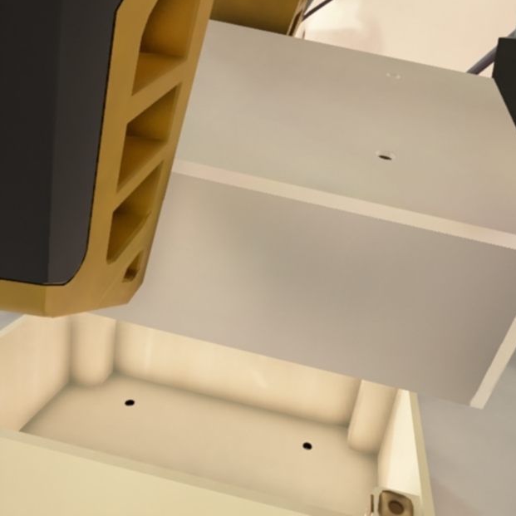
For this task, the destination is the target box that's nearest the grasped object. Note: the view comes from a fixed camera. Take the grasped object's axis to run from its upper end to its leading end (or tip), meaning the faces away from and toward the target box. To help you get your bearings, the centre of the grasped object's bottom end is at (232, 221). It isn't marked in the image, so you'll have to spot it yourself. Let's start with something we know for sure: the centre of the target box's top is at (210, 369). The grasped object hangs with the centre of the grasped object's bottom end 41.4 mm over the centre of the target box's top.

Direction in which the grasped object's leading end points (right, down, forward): [-0.15, 0.82, 0.56]
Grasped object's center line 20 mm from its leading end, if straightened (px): (244, 138)
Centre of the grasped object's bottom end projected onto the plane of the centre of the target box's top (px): (210, 371)

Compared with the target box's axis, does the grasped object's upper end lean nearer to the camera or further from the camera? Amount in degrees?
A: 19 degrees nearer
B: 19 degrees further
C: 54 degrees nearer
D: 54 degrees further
A

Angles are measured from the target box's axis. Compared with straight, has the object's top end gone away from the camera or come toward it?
Toward

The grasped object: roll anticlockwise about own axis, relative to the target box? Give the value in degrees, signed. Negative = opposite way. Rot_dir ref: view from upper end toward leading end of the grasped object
0

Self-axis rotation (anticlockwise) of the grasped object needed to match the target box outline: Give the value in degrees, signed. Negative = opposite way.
0

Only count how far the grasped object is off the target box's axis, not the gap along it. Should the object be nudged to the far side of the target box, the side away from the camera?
Yes
